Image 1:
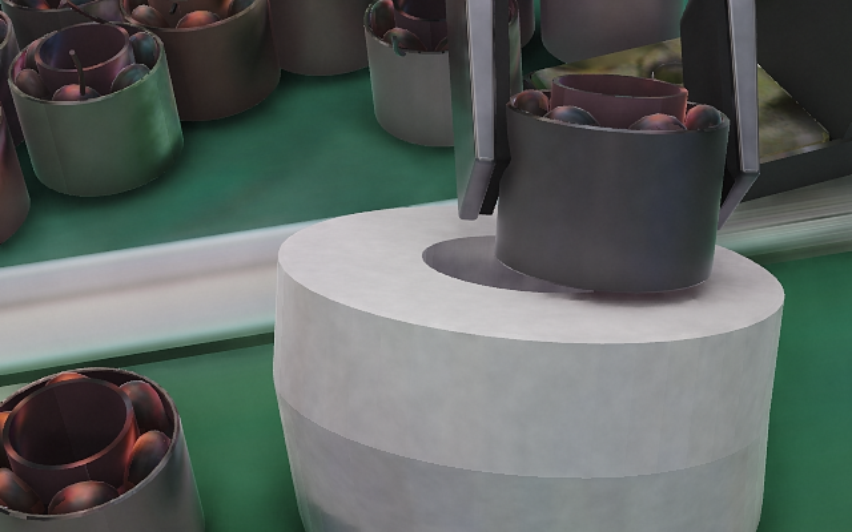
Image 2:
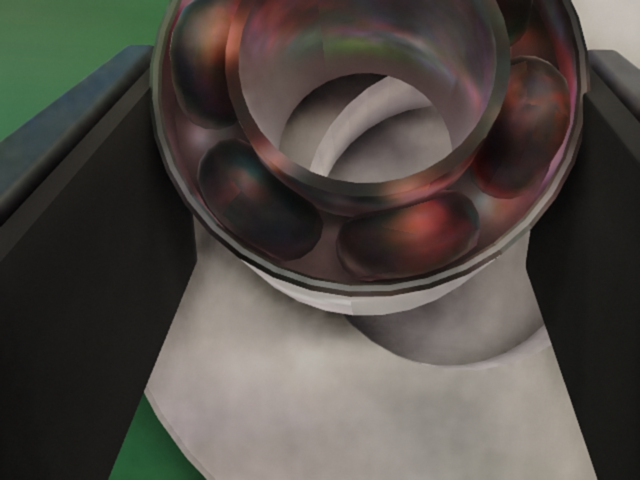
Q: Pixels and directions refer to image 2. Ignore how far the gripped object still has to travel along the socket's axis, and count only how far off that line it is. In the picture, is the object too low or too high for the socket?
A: It's too high in the picture.
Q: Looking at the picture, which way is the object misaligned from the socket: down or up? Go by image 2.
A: Up
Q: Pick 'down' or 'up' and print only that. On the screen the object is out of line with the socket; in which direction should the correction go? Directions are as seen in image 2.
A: down
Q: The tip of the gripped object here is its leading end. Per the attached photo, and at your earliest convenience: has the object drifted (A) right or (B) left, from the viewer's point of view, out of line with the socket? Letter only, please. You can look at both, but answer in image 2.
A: B
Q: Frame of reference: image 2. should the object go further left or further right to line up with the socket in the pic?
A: further right
